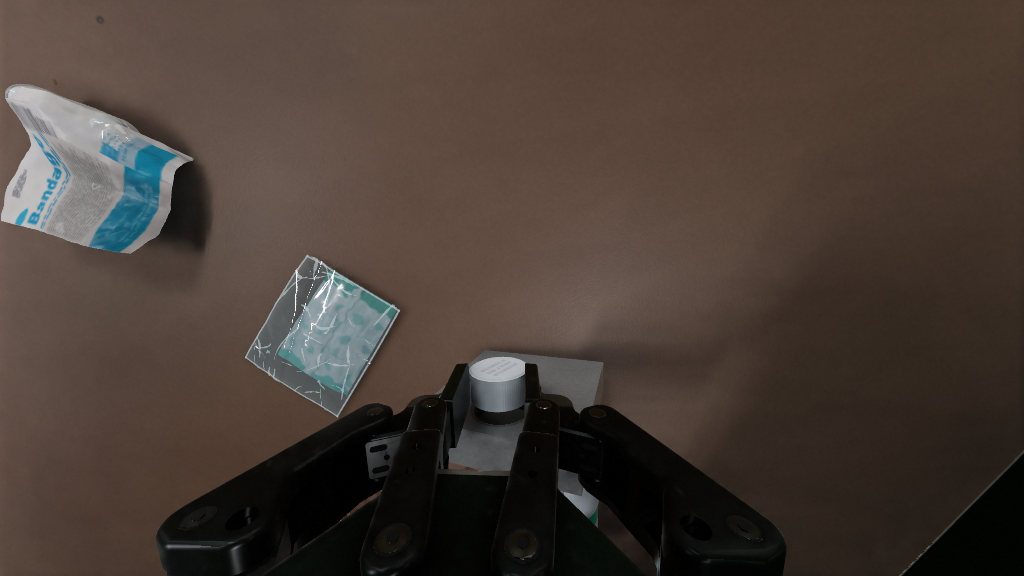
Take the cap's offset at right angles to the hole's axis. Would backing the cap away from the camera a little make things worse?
No

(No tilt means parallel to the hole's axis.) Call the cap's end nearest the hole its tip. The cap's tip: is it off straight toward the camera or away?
Toward, by 2°.

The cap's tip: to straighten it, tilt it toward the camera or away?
Away, by 2°.

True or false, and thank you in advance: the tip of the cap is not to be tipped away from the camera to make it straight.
False
